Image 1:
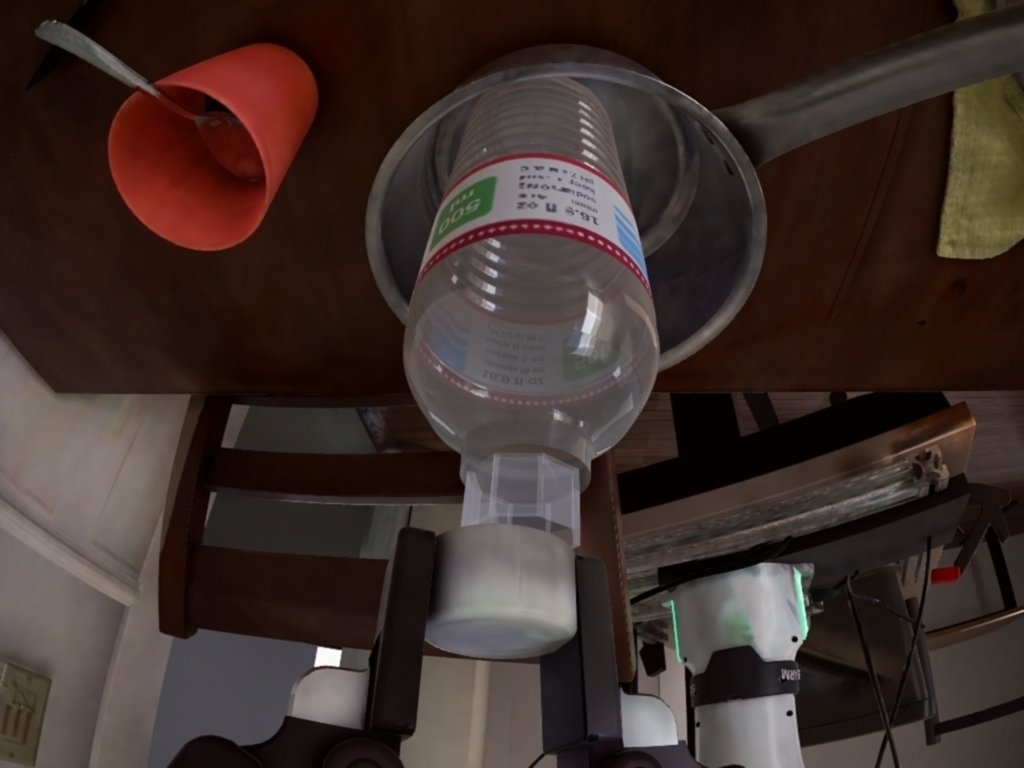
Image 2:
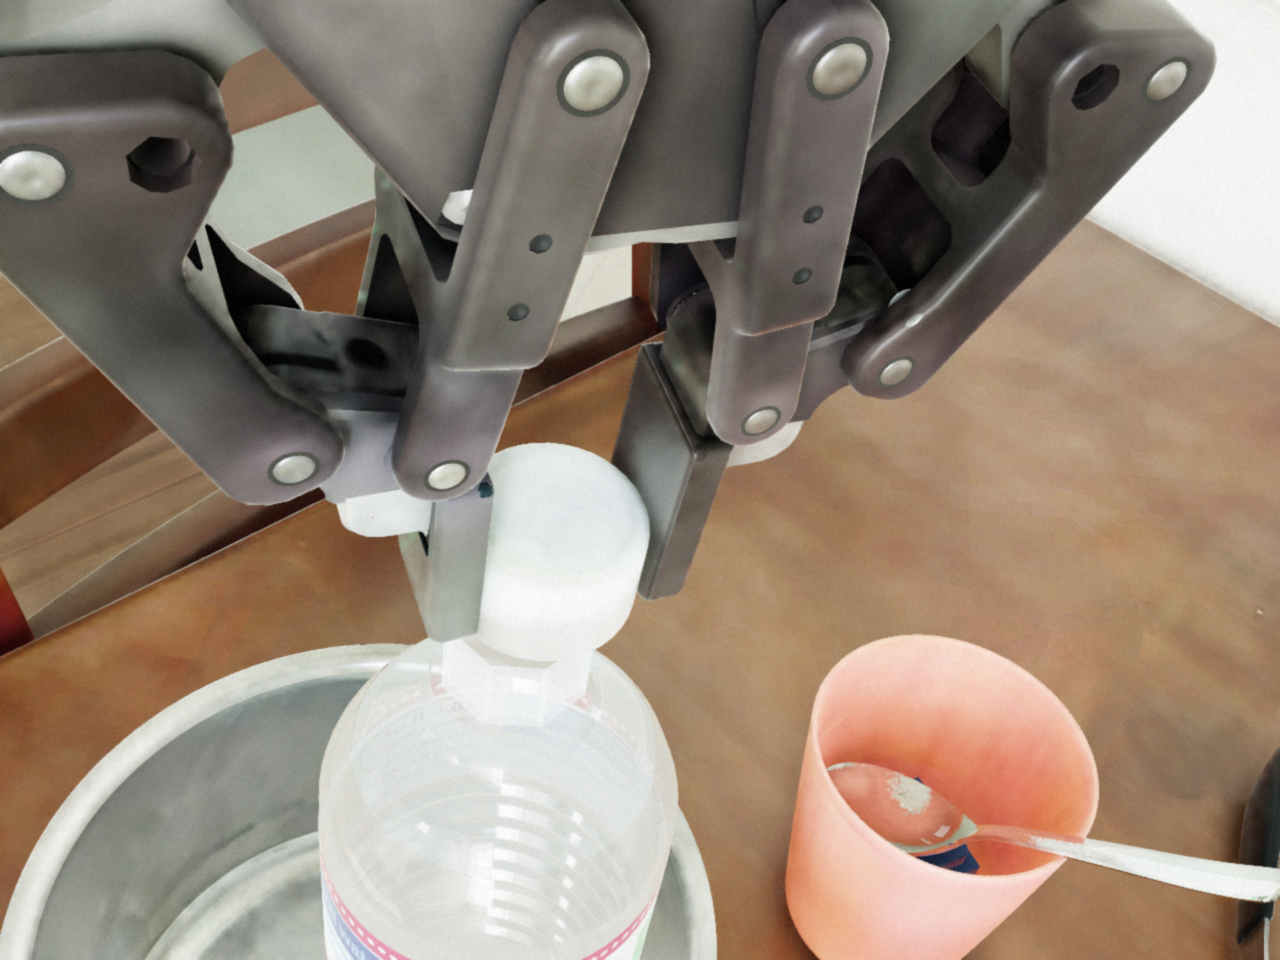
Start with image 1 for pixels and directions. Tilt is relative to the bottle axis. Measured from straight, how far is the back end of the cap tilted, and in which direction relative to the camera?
6°, toward the camera
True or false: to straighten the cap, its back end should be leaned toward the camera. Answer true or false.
false
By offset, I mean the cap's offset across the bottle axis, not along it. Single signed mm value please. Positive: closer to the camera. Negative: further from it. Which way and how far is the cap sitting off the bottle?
-1
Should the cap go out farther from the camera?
No
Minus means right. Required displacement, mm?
-4 mm
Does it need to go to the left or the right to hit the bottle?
right
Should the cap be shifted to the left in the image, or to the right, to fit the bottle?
It should be shifted to the right.
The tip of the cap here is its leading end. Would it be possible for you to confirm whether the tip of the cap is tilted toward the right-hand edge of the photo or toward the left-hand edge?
It is tilted toward the left-hand edge.
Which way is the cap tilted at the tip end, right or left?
Left
